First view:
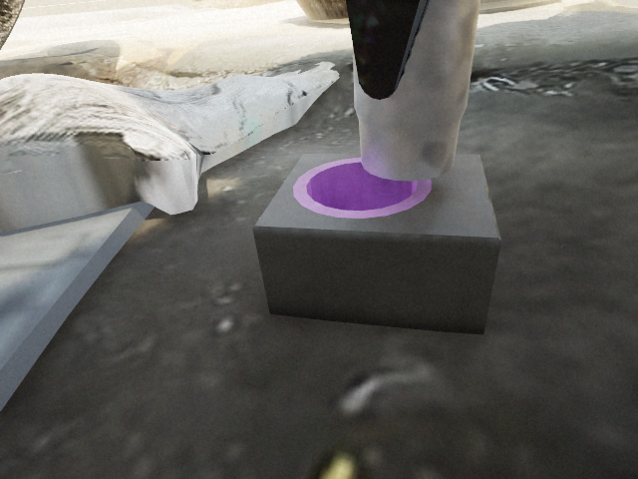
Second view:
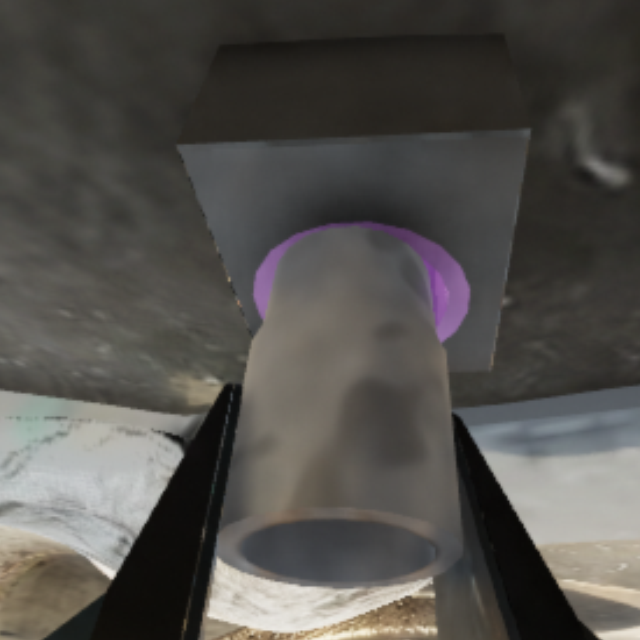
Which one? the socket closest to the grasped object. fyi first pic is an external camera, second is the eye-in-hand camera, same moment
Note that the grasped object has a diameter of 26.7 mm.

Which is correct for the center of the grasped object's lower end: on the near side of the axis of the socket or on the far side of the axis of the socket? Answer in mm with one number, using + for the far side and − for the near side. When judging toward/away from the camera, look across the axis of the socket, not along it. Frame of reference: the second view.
-12
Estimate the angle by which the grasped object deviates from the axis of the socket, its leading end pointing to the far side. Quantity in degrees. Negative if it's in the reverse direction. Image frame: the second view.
1
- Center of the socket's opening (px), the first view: [360, 183]
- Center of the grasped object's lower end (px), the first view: [406, 161]
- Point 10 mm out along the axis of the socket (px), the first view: [359, 149]
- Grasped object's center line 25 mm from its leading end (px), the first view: [411, 60]
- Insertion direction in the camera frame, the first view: [0.09, 0.83, 0.54]
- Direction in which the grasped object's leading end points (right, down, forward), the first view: [0.07, 0.83, 0.56]
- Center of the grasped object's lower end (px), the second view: [352, 285]
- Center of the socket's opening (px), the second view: [361, 303]
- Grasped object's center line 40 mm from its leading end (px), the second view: [338, 554]
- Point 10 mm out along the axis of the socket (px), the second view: [359, 348]
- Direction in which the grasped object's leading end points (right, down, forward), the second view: [0.01, -0.75, 0.66]
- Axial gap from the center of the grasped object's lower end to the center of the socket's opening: 7 mm
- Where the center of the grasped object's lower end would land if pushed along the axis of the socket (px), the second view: [354, 254]
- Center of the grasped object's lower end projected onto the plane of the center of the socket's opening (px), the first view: [405, 184]
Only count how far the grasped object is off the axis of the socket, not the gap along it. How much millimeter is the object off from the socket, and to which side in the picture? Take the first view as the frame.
12 mm to the right
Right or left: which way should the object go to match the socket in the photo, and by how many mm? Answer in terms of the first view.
Left, 12 mm
